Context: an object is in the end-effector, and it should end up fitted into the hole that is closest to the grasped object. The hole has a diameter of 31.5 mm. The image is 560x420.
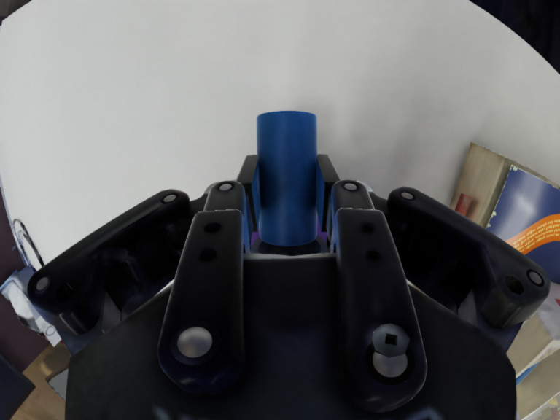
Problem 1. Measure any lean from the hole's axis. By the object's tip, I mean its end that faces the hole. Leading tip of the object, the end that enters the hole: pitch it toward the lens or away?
Away
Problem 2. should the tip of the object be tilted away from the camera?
yes
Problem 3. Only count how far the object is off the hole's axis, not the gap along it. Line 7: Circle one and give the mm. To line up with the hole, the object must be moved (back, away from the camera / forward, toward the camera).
Forward, toward the camera, 4.8 mm
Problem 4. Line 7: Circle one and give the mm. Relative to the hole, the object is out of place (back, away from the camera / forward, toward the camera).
Back, away from the camera, 4.8 mm
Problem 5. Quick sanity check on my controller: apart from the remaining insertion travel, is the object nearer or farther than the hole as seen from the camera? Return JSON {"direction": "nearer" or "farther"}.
{"direction": "farther"}
